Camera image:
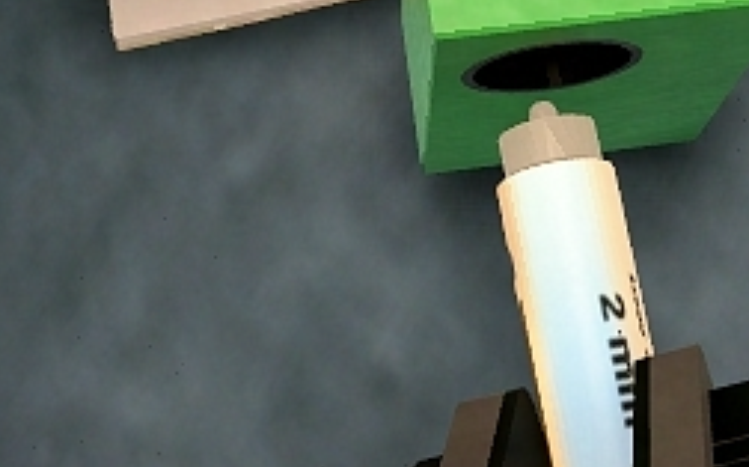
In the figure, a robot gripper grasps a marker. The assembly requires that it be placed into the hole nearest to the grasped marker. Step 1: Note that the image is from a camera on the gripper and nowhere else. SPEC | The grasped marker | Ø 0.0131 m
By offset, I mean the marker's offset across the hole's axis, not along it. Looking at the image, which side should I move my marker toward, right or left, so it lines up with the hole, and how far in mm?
Right, 1.9 mm
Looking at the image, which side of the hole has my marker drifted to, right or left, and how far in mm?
Left, 1.9 mm
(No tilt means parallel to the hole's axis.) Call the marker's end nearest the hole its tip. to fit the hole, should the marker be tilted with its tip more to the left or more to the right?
right
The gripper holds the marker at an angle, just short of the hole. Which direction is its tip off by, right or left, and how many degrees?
Left, 3 degrees
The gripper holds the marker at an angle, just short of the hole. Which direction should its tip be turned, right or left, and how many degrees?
Right, 3 degrees
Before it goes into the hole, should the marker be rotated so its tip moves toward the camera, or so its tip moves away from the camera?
It should be rotated so its tip moves toward the camera.
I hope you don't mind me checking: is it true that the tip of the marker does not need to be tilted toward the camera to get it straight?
No
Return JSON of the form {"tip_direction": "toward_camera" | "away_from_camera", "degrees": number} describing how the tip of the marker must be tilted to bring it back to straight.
{"tip_direction": "toward_camera", "degrees": 4}
